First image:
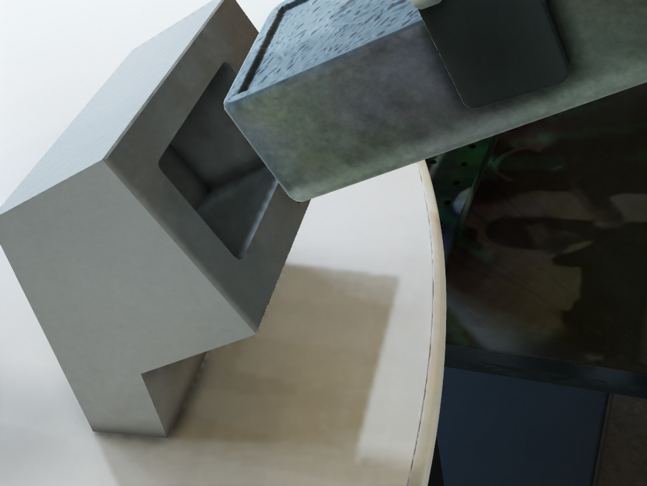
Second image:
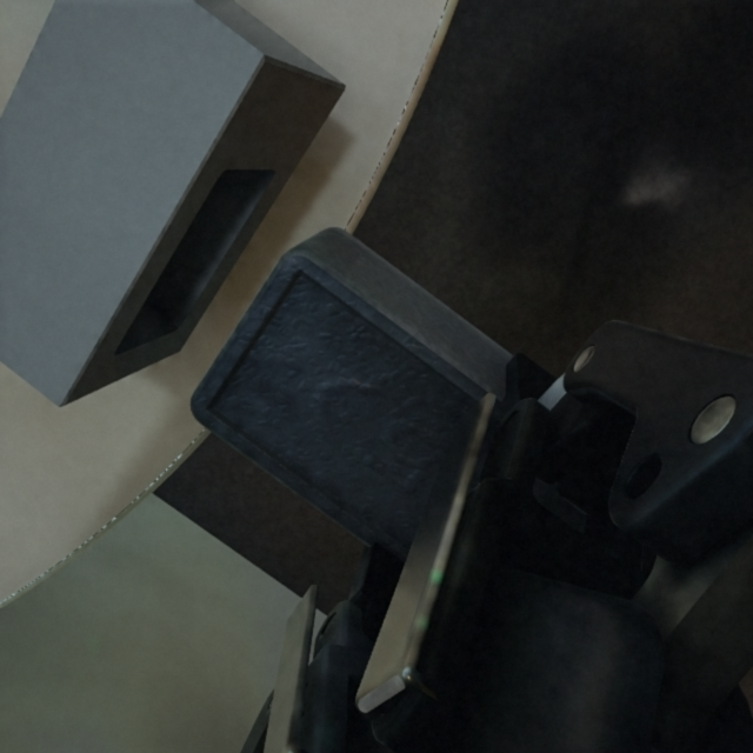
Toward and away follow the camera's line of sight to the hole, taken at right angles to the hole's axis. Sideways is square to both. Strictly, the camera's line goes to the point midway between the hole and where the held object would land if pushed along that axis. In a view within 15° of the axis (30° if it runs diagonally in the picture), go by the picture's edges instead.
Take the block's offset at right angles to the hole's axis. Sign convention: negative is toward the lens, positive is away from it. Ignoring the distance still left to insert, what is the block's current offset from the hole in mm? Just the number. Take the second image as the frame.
-7

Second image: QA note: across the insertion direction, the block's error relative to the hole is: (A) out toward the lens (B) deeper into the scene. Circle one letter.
A

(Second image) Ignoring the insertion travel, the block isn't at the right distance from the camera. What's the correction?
Move it farther from the camera.

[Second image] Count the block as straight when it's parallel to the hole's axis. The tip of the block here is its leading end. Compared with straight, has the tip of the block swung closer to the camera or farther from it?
closer
